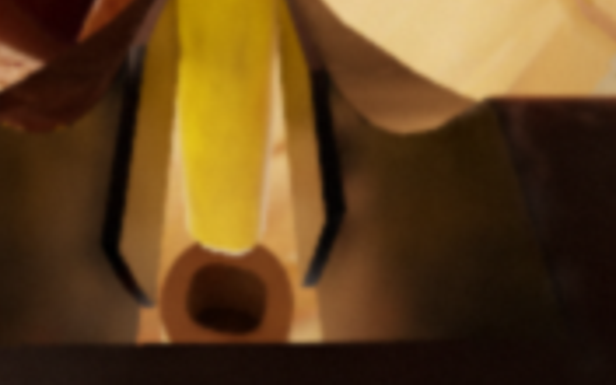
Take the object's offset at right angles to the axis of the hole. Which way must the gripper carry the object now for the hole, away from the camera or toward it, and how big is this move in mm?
Toward the camera, 2 mm.
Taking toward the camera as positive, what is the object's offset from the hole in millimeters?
-2 mm
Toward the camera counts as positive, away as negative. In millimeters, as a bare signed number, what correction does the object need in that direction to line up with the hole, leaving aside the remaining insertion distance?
2
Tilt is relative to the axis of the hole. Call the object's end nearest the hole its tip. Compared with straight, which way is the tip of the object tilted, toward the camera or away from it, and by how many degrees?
Toward the camera, 4.6°
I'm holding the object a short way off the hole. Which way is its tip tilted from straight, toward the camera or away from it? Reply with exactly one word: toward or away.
toward
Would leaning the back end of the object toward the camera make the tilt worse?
No
